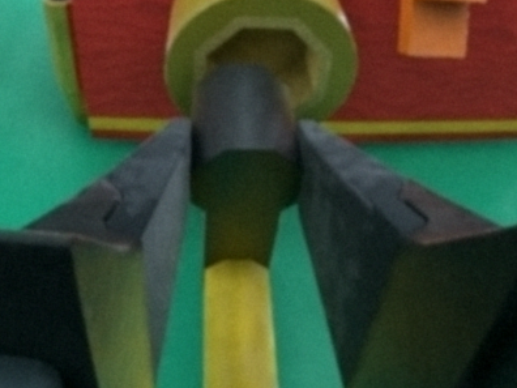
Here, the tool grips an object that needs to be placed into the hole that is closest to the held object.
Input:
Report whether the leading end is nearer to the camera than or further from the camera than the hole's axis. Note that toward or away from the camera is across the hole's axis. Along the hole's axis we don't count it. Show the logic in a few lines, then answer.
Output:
Leading end at (239, 101), hole at (262, 75)
Gap along the axis ≈ 7.0 mm
Pushed straight in, it lands at (238, 82)
Its miss has a component of 4.6 px further from the camera
Scale that way ≈ 3.22 px/mm
Offset = 4.6 / 3.22 = 1.4 mm
=> Further

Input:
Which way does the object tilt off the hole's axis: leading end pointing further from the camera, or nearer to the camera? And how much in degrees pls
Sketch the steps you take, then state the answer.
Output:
If it were straight, the object would be seen about 41° from end-on
It's seen about 39° from end-on
Its tail end leans 41 - 39 = 2° nearer to the camera, so its leading end points further from the camera
=> Further, 2°

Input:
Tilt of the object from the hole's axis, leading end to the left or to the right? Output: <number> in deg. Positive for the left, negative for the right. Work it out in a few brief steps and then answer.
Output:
Leading end at (239, 101)
50 mm back along its center line: (253, 292)
If it were straight, that would be at (250, 296)
The difference has a component of 3.7 px to the right
At about 6.04 px/mm, that's 3.7 / 6.04 = 0.6 mm
Its tail end leans asin(0.6 / 50) = 1° that way, so its leading end points to the left
=> +1
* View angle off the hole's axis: 38°
